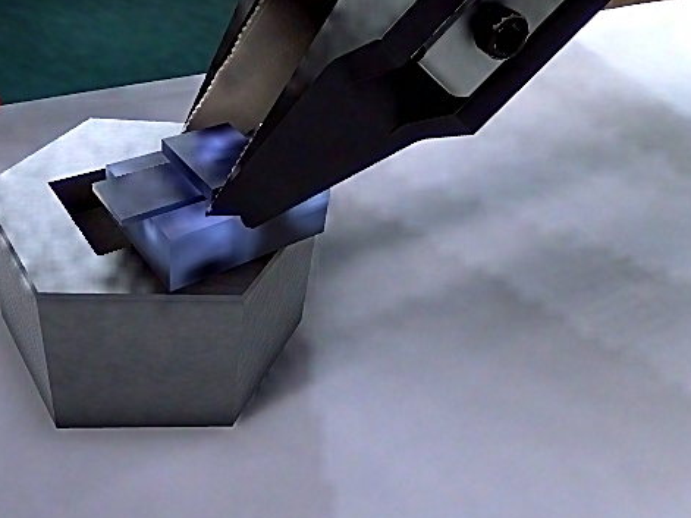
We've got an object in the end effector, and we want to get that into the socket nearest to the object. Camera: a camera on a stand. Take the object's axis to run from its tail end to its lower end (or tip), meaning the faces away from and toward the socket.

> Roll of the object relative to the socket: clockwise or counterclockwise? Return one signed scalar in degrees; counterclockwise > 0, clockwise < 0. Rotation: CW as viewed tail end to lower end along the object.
1

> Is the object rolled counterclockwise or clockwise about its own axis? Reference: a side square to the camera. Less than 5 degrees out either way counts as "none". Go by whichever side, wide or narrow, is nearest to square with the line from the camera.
Counterclockwise

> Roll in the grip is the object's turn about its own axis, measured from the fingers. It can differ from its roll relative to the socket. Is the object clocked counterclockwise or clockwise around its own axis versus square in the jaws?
Counterclockwise

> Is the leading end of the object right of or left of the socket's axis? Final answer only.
Right

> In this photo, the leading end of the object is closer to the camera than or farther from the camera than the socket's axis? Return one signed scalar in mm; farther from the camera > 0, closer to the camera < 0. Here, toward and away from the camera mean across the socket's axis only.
-8

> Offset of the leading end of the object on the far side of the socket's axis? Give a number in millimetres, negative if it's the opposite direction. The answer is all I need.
-8
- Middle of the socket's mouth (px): [155, 193]
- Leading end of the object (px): [217, 223]
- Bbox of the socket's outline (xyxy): [47, 144, 260, 256]
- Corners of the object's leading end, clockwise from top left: [109, 215], [254, 170], [323, 232], [169, 291]
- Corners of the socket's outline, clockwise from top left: [47, 182], [199, 144], [260, 204], [97, 256]
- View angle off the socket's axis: 54 degrees
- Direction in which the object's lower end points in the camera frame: [-0.10, 0.80, 0.59]
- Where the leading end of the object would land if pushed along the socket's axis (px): [217, 225]
